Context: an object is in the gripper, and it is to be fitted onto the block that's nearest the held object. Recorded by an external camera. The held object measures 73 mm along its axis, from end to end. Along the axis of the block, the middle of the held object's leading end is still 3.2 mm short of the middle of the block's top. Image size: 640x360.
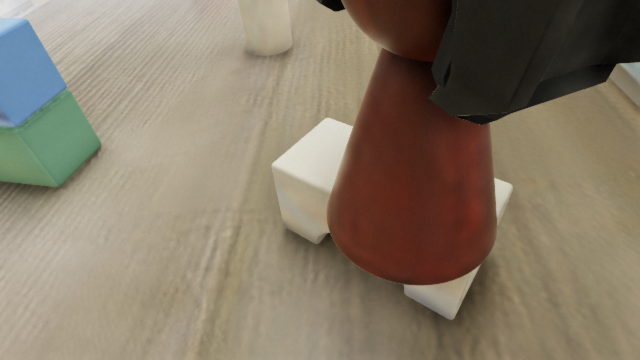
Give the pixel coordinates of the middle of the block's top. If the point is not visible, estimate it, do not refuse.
(385, 173)
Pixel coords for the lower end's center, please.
(408, 215)
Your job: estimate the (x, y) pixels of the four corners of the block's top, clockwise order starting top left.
(269, 164), (326, 115), (515, 183), (476, 261)
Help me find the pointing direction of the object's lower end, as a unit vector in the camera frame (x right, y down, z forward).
[0.07, 0.72, 0.69]
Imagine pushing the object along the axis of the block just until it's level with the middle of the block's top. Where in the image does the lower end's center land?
(406, 224)
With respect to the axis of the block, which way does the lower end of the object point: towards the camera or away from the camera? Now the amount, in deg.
0°
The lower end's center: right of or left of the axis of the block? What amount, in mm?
6.8 mm right
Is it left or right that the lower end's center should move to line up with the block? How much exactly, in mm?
6.8 mm left
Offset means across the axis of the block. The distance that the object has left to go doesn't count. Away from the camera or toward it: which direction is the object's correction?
Away from the camera.
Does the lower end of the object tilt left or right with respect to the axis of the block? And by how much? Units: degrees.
1° right
